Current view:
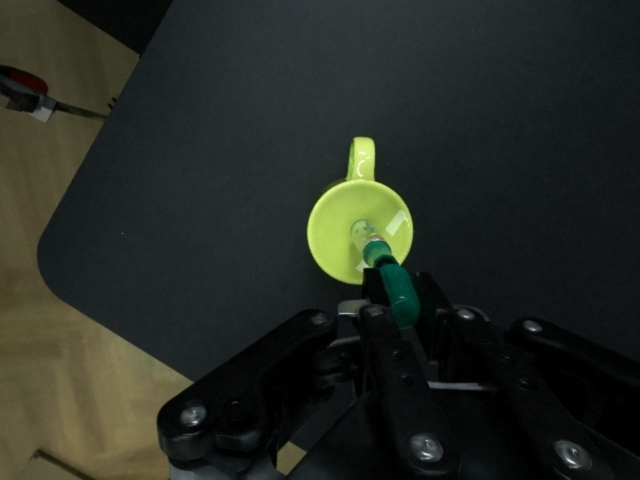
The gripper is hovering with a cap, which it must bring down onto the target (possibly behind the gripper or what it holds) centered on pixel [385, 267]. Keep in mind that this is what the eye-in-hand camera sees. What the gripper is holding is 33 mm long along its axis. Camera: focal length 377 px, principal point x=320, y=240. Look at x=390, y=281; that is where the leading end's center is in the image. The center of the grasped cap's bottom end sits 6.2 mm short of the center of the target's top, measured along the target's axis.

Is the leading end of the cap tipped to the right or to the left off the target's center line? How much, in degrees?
1 degree right
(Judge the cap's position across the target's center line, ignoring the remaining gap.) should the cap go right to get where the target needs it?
no
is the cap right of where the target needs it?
yes
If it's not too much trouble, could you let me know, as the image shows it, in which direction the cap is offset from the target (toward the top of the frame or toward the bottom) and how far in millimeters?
Toward the bottom of the frame, 5.0 mm
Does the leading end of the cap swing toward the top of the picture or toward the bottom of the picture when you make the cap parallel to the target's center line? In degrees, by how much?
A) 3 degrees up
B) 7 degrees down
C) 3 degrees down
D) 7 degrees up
B
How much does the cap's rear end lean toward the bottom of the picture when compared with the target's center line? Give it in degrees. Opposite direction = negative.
7
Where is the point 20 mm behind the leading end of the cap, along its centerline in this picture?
x=397, y=299
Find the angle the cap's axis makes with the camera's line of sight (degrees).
24
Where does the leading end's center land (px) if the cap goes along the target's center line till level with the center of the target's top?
x=388, y=277
